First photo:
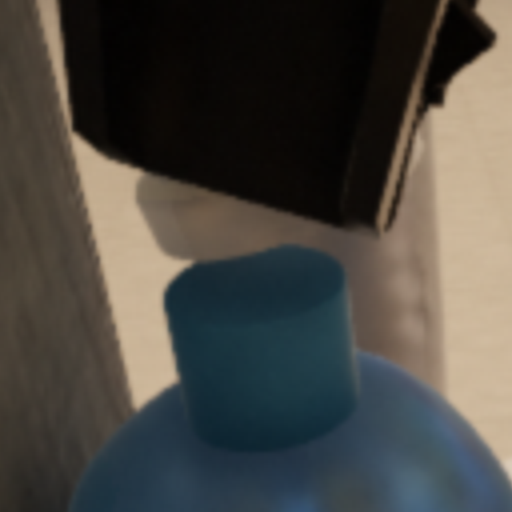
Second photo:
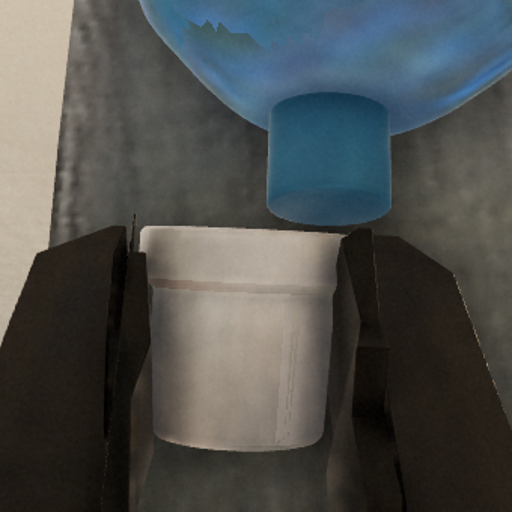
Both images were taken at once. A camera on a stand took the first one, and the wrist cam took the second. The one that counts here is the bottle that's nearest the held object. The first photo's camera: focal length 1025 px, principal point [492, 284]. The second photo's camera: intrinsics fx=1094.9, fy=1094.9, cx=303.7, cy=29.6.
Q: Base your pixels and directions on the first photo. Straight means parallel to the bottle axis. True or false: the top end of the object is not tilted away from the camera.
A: False
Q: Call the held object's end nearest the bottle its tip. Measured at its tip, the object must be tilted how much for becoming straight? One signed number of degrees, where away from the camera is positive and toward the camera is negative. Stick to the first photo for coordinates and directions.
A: +5°
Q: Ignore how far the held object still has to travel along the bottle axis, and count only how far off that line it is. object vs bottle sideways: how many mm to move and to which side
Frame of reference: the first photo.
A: 4 mm, left
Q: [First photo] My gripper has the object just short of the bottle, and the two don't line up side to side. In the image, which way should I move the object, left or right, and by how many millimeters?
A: Left, 4 mm
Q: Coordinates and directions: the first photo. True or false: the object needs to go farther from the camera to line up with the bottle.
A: False
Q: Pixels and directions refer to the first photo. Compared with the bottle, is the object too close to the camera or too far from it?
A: Too far
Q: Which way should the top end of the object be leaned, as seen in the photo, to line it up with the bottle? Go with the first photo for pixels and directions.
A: Right
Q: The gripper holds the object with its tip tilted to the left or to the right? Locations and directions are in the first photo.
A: The tip is tilted to the right.
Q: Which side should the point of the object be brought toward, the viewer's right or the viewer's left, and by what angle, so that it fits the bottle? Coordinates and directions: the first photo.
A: The viewer's left, 15°
